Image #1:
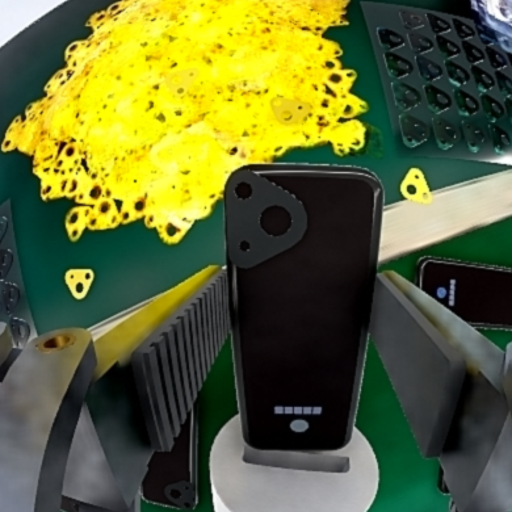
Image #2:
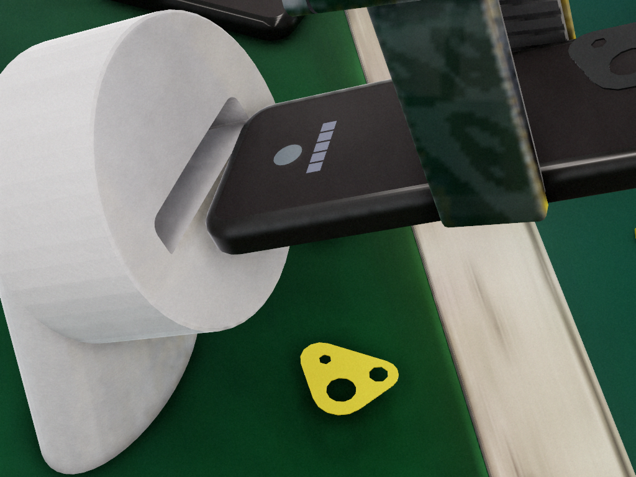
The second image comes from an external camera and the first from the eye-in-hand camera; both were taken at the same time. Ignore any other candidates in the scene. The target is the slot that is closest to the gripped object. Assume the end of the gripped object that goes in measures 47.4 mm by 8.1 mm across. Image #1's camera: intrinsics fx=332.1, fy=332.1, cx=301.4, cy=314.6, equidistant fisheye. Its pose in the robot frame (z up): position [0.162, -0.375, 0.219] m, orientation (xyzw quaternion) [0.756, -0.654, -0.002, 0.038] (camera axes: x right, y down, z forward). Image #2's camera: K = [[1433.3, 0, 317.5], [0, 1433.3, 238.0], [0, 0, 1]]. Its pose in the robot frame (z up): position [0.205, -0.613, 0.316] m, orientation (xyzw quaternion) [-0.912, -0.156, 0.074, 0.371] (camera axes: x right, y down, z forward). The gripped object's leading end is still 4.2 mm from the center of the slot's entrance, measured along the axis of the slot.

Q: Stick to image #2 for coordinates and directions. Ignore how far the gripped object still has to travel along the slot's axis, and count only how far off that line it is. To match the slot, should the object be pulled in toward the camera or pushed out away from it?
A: Pulled in
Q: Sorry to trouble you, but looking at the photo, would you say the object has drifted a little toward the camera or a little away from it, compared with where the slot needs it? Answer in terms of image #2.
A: away
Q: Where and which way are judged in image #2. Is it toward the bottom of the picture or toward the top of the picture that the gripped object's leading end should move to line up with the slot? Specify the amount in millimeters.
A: Up, 3.6 mm
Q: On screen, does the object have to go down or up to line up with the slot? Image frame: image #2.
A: Up
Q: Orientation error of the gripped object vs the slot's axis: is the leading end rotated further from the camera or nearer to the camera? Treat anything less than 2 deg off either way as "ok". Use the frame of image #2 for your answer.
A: Nearer
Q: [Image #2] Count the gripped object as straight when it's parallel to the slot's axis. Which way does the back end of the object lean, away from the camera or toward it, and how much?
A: Away from the camera, 8 degrees.
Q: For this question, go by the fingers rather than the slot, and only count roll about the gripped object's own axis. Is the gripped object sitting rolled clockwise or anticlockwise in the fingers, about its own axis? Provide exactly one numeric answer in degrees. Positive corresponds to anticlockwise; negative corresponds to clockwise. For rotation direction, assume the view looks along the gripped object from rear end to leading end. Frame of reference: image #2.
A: 1
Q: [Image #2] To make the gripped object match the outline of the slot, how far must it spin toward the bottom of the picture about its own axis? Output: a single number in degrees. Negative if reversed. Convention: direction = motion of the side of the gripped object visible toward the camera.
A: -2
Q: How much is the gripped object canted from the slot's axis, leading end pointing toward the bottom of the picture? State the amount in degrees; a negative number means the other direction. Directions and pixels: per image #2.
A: 1
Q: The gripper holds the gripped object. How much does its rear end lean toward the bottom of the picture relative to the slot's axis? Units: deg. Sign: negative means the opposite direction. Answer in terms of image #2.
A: -1
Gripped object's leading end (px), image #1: (296, 447)
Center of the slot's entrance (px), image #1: (296, 460)
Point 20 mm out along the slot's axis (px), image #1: (303, 433)
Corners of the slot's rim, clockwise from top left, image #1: (243, 445), (349, 456), (350, 473), (240, 462)
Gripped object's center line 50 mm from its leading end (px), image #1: (299, 354)
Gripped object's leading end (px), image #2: (227, 180)
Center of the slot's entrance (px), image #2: (203, 169)
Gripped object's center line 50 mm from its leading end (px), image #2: (422, 142)
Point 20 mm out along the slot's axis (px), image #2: (271, 157)
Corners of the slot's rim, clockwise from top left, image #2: (232, 90), (250, 120), (171, 255), (149, 224)
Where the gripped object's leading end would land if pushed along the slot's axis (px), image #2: (213, 183)
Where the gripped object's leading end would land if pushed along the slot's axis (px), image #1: (295, 452)
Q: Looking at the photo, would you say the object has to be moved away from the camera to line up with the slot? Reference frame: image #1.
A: No
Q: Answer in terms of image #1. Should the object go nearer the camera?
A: Yes
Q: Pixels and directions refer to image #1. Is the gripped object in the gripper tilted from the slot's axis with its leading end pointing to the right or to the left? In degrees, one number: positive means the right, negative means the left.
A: 8
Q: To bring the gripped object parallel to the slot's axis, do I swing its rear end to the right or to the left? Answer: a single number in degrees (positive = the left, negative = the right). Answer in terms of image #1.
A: -8
